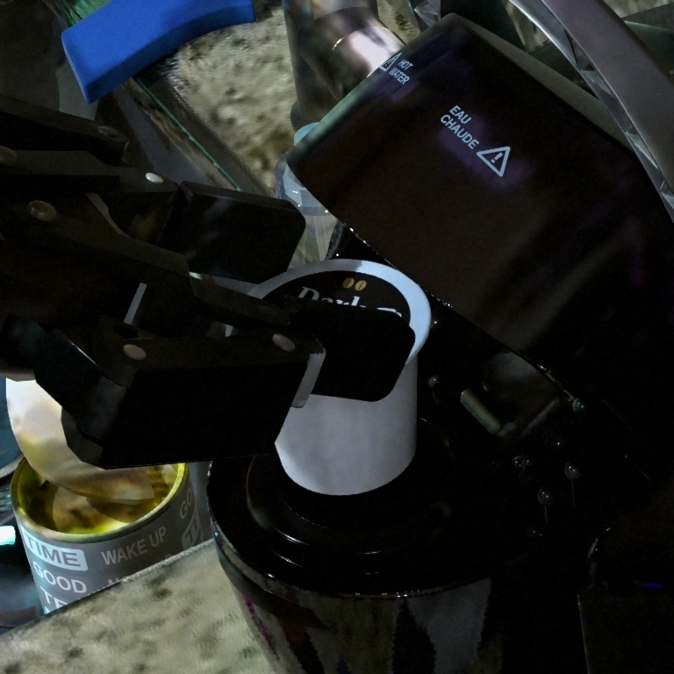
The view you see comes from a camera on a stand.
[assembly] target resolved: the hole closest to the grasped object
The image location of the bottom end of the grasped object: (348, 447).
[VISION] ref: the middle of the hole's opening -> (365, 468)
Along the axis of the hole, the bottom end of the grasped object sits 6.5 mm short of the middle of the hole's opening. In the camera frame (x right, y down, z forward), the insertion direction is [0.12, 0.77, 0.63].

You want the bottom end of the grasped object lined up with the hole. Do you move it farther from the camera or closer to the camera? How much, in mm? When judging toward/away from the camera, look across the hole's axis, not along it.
1.7 mm closer
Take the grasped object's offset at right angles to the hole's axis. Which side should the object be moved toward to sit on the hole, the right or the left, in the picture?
right
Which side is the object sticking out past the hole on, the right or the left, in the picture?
left
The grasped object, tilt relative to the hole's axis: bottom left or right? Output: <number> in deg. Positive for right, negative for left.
0
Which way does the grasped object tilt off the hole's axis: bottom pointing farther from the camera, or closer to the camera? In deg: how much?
0°
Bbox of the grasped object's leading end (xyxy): [280, 401, 416, 495]
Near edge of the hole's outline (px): (374, 529)
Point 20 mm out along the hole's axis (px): (356, 411)
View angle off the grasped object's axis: 48°
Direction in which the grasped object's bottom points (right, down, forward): [0.12, 0.76, 0.64]
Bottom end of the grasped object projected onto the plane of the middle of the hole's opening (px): (351, 465)
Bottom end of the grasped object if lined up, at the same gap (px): (362, 449)
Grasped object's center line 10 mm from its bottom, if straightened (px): (343, 419)
